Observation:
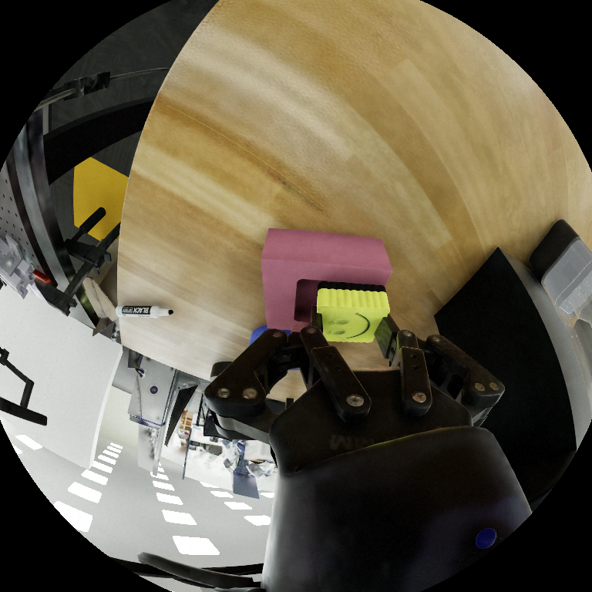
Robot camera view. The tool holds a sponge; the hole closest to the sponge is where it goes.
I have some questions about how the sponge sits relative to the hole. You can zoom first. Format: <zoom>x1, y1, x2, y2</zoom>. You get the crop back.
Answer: <zoom>260, 220, 440, 400</zoom>
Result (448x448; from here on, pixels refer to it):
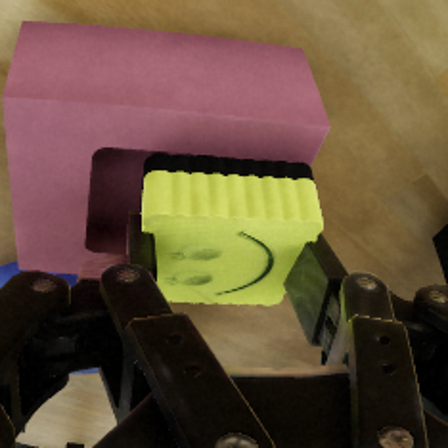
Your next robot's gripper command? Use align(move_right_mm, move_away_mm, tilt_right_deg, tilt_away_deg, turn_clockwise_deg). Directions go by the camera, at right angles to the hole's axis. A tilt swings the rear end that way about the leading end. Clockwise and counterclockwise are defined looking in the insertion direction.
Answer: align(-14.5, 1.4, 1, 0, 4)
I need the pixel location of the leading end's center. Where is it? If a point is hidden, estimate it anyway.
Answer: (217, 209)
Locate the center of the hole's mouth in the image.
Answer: (173, 211)
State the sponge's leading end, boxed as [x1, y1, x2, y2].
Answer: [135, 151, 315, 254]
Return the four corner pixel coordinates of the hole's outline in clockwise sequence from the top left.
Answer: (92, 146), (281, 162), (233, 261), (84, 251)
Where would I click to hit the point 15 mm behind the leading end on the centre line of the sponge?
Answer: (220, 248)
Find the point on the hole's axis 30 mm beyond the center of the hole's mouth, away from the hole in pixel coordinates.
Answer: (176, 293)
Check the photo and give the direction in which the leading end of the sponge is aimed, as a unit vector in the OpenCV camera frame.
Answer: [0.08, -0.78, 0.62]
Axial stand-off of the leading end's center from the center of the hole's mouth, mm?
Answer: 1.4 mm
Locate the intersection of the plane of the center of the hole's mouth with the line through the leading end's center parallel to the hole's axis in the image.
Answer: (217, 205)
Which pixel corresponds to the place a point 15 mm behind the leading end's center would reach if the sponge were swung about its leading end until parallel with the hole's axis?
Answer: (222, 248)
